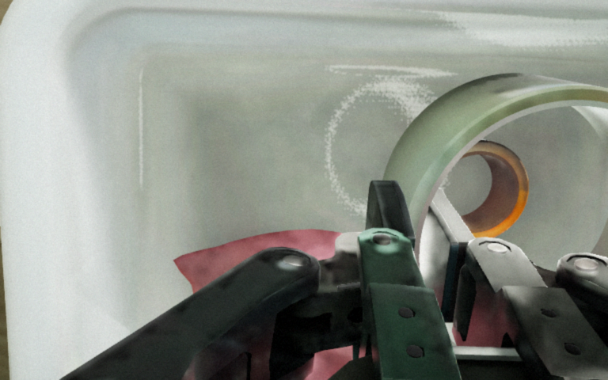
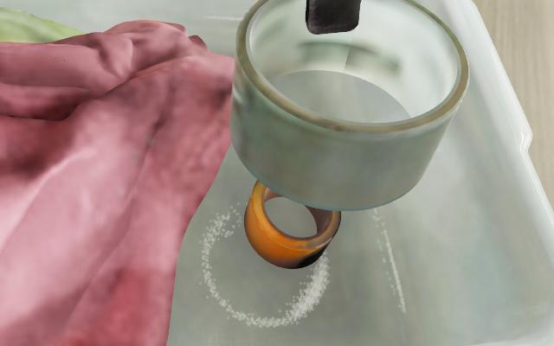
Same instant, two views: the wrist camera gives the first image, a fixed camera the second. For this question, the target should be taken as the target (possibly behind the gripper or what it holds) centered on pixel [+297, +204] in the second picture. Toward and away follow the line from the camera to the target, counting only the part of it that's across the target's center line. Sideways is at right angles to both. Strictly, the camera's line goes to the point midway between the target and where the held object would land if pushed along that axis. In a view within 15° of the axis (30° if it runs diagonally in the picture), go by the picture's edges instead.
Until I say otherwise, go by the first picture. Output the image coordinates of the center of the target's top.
(476, 191)

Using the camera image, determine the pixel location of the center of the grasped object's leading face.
(502, 202)

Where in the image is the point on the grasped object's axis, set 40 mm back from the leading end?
(550, 243)

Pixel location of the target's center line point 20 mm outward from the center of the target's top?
(497, 201)

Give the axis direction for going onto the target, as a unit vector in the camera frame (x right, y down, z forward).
[-0.12, -0.19, 0.97]

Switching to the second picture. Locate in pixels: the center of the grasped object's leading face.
(331, 130)

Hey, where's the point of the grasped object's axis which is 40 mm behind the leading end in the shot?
(351, 59)

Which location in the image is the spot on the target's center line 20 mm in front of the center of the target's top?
(308, 183)

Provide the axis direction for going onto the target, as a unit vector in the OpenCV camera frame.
[-0.21, 0.52, 0.83]

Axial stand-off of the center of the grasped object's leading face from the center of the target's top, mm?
46 mm

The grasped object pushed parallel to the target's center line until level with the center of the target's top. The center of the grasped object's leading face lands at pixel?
(304, 184)

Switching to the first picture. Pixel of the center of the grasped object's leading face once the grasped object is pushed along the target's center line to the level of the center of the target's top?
(452, 179)

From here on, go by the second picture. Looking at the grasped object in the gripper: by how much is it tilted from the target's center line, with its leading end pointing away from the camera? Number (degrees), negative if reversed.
-3

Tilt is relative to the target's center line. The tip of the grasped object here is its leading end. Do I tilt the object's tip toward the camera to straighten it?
No.

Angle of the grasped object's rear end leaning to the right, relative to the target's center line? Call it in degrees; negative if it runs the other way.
-7

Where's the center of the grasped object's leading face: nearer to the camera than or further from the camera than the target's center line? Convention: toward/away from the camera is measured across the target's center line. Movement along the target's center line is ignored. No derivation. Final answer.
further

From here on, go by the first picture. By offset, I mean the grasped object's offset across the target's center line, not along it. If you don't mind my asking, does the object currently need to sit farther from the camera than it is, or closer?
farther

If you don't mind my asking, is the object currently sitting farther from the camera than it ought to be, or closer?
closer
